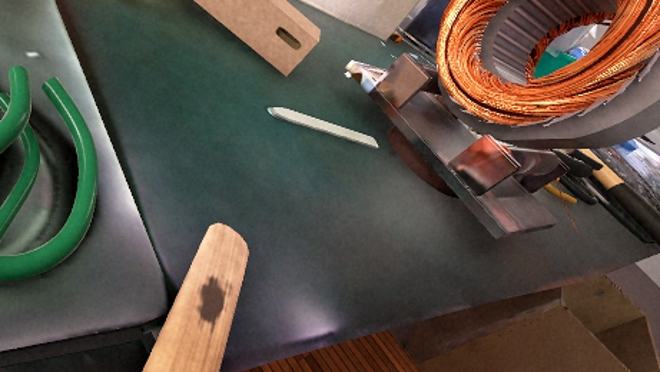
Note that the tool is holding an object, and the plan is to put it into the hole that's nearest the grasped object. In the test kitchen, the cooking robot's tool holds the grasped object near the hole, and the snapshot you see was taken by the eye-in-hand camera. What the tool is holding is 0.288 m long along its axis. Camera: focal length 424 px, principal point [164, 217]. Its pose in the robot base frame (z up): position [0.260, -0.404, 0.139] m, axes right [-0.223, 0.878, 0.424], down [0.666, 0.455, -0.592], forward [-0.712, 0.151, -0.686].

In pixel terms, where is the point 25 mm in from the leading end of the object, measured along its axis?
[217, 271]
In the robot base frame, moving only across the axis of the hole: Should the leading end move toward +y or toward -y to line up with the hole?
-y
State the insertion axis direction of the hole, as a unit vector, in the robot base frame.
[-1.00, 0.10, 0.00]
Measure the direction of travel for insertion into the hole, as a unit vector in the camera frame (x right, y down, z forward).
[0.31, -0.62, 0.72]
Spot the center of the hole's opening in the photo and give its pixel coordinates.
[288, 38]
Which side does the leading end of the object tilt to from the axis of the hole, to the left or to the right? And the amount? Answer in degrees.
Right, 2.3°
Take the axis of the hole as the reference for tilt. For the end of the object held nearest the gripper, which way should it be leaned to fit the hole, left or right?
right
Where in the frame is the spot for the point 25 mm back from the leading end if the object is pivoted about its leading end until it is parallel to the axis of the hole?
[221, 269]
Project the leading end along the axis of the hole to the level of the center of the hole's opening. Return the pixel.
[285, 52]
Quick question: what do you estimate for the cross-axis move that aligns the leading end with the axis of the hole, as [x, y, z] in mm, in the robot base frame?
[-0.5, -4.8, 11.0]
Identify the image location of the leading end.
[232, 230]
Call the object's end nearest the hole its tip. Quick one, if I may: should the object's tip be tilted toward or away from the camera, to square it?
Away
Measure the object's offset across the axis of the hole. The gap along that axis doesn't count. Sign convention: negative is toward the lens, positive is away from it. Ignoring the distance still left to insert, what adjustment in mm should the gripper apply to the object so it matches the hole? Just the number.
-12
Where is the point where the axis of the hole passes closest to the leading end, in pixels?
[236, 210]
